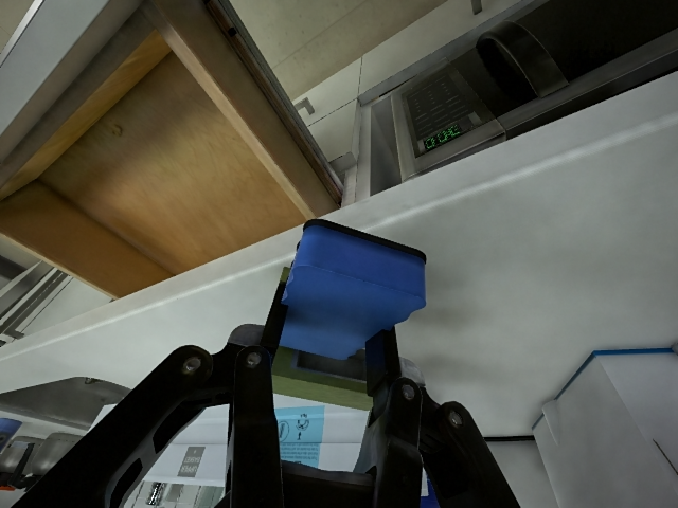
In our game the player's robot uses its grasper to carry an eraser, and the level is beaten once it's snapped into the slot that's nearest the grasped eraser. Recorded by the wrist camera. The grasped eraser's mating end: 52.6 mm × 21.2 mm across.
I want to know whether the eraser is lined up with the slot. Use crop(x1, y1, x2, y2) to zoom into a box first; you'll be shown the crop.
crop(170, 120, 450, 400)
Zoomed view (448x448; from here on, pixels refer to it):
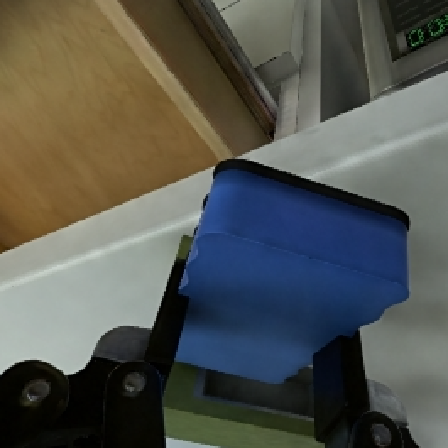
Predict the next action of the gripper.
Swing the eraser's rear end 9° toward the top of the picture, pivoting on its leading end. Move the eraser 20 mm right and 10 mm toward the bottom of the picture. Then slide it straight in.
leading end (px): (225, 346)
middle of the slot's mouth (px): (265, 381)
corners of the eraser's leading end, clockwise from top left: (179, 309), (280, 335), (273, 384), (164, 358)
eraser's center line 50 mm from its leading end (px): (256, 305)
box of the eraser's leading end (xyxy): [164, 309, 280, 384]
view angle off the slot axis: 27°
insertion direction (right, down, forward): [-0.29, 0.65, 0.71]
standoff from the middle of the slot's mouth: 8 mm
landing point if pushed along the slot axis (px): (221, 354)
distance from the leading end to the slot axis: 23 mm
